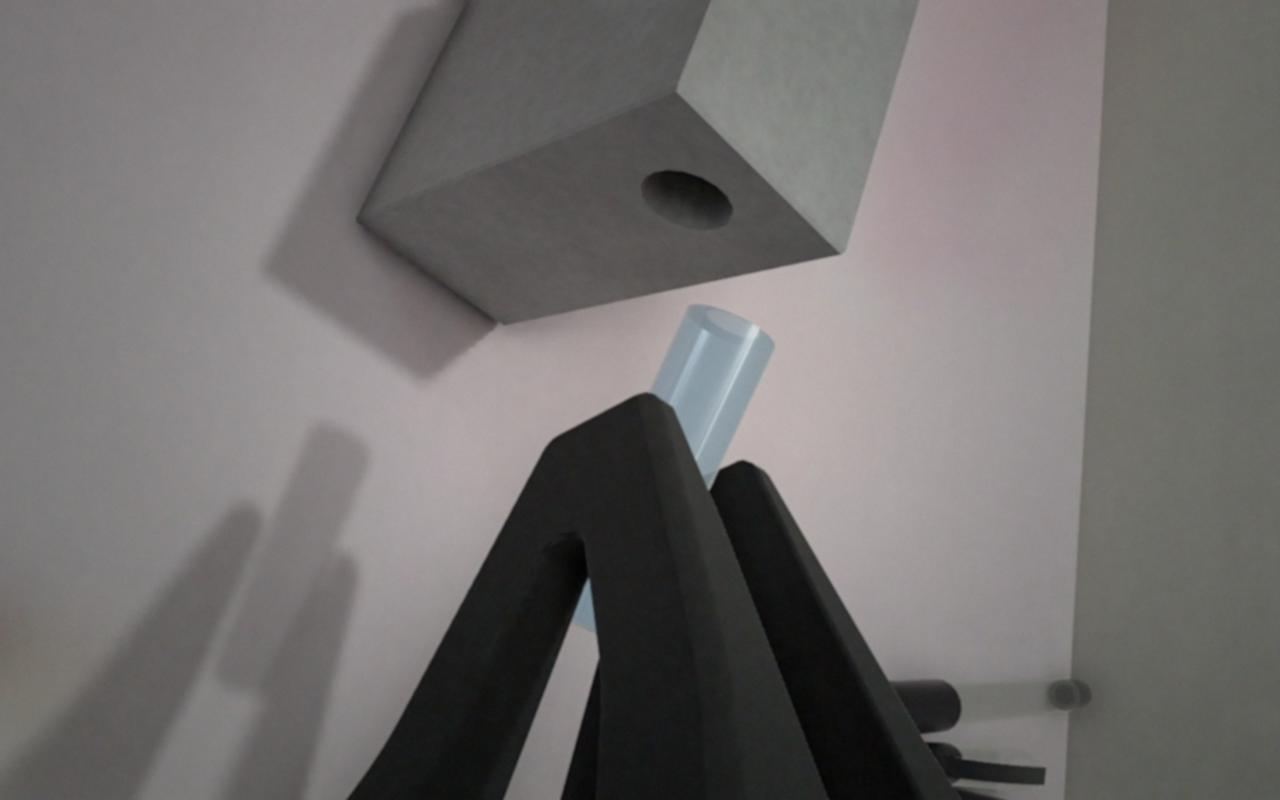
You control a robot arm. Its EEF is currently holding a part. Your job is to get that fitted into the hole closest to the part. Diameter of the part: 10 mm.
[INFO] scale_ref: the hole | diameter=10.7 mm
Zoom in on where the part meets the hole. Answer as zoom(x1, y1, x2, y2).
zoom(570, 100, 1040, 570)
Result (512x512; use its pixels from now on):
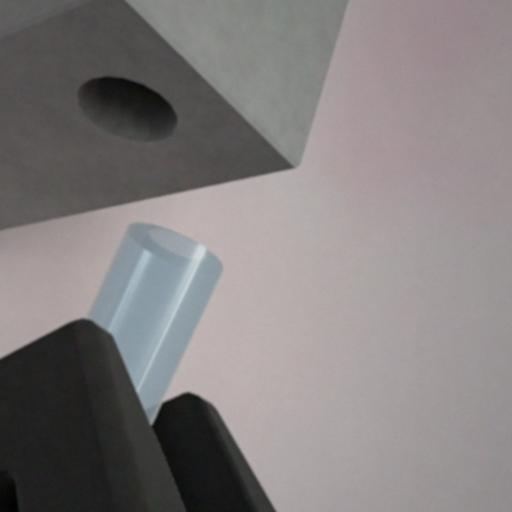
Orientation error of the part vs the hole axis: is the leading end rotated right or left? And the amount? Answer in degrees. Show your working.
Leading end at [176, 244]
10 mm back along its center line: [133, 338]
If it were straight, that would be at [145, 337]
The difference has a component of 10.8 px left
At about 10.89 px/mm, that's 10.8 / 10.89 = 1.0 mm
Its tail end leans asin(1.0 / 10) = 6° that way, so its leading end points right
Final answer: 6 degrees right
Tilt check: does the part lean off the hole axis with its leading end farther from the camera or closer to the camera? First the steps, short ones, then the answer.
If it were straight, the part would be seen about 63° from end-on
It's seen about 73° from end-on
Its tail end leans 73 - 63 = 10° farther from the camera, so its leading end points closer to the camera
Final answer: closer
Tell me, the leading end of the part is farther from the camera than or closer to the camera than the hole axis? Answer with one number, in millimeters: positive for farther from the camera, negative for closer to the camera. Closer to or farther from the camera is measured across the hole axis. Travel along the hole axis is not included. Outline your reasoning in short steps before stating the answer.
Leading end at [176, 244], hole at [127, 110]
Gap along the axis ≈ 13.6 mm
Pushed straight in, it lands at [215, 127]
Its miss has a component of 13.3 px closer to the camera
Scale that way ≈ 5.54 px/mm
Offset = 13.3 / 5.54 = 2.4 mm
Final answer: -2.4
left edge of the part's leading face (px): [128, 222]
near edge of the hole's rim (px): [135, 81]
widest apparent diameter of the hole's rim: 104 px
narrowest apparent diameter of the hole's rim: 58 px
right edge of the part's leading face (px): [225, 266]
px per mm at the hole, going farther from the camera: 5.4
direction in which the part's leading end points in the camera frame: [0.42, -0.89, 0.20]
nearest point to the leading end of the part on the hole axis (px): [84, 224]
